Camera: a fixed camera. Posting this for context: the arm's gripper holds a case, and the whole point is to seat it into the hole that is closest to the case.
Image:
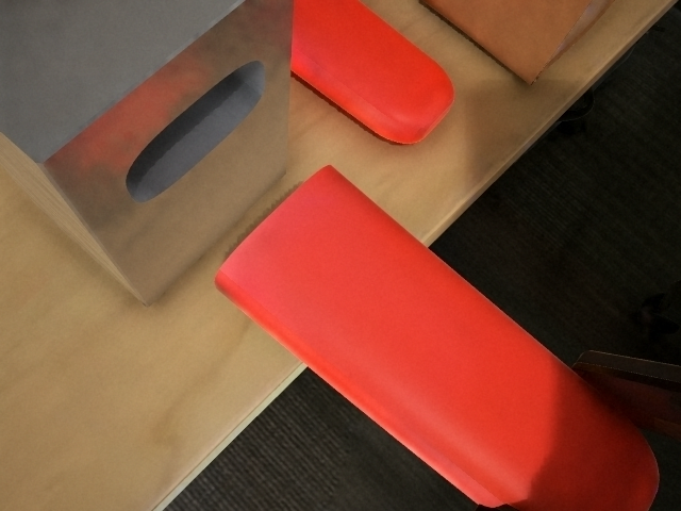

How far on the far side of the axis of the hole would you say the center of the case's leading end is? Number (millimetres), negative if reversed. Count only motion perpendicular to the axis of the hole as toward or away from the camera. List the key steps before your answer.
Leading end at (275, 226), hole at (200, 131)
Gap along the axis ≈ 28.6 mm
Pushed straight in, it lands at (193, 156)
Its miss has a component of 10.5 px to the far side
Scale that way ≈ 1.77 px/mm
Offset = 10.5 / 1.77 = 5.9 mm
Final answer: +5.9

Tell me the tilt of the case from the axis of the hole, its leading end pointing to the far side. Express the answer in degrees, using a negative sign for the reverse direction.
+1
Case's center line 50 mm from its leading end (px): (432, 356)
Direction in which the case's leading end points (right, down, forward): [-0.76, -0.63, 0.16]
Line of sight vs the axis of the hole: 64 degrees
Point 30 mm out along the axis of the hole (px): (291, 206)
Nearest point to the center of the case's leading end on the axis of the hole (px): (287, 202)
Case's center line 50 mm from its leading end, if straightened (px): (431, 356)
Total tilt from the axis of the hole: 1 degree
